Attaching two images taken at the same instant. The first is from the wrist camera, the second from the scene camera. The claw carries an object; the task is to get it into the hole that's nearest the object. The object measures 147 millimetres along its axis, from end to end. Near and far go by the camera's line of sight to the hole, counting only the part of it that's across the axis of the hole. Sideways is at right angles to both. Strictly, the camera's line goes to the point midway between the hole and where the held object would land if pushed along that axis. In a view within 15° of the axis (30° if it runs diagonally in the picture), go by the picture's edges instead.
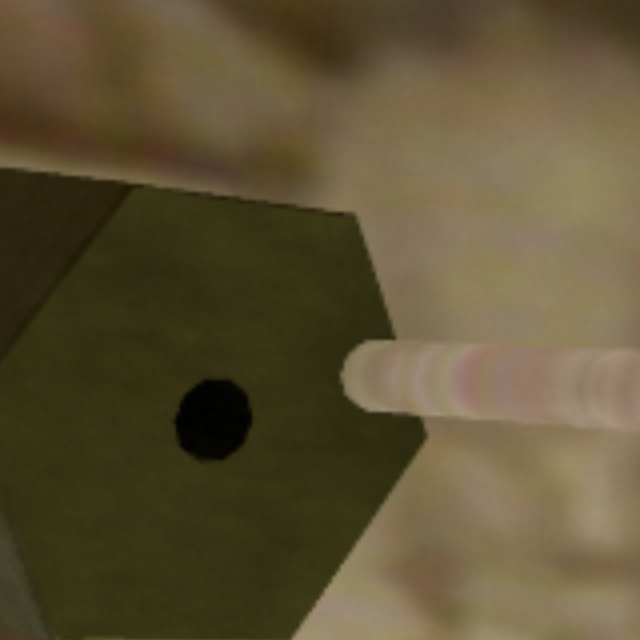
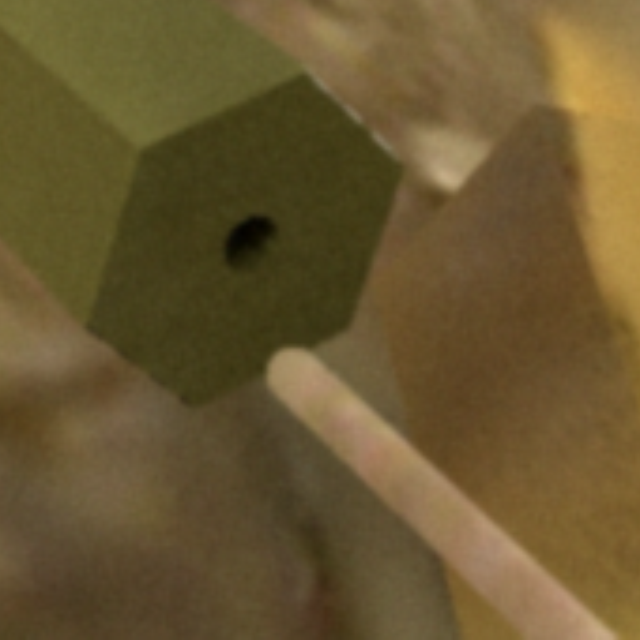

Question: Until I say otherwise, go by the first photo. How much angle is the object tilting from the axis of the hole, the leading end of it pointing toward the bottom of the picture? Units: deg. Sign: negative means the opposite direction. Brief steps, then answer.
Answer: Leading end at [360, 374]
20 mm back along its center line: [561, 386]
If it were straight, that would be at [568, 416]
The difference has a component of 27.7 px toward the top of the picture
At about 20.15 px/mm, that's 27.7 / 20.15 = 1.4 mm
Its tail end leans asin(1.4 / 20) = 4° that way, so its leading end points toward the bottom of the picture
=> 4

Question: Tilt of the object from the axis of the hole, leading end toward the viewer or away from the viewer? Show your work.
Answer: If it were straight, the object would be seen about 32° from end-on
It's seen about 30° from end-on
Its tail end leans 32 - 30 = 2° toward the viewer, so its leading end points away from the viewer
=> away
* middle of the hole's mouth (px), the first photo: [213, 420]
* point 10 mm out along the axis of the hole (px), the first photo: [304, 441]
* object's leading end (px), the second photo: [278, 360]
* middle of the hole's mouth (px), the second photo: [251, 243]
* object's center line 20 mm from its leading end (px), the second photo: [451, 524]
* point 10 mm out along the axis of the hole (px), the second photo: [323, 306]
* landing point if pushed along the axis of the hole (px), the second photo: [218, 303]
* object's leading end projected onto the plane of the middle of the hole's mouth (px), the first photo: [281, 358]
